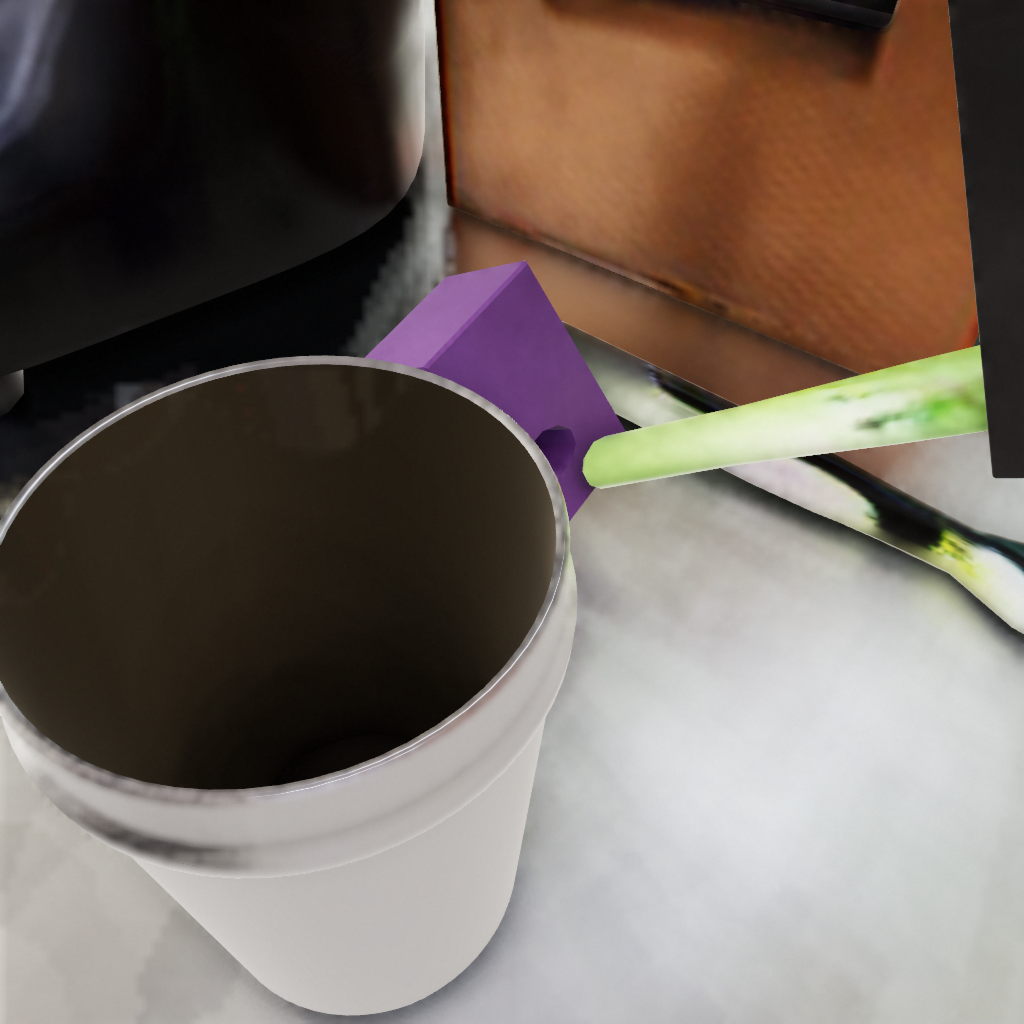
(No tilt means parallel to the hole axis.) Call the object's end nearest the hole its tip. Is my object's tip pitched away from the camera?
No.

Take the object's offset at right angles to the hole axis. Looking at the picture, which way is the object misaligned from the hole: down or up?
Down

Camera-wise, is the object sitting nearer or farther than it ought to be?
farther

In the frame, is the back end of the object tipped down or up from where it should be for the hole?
up
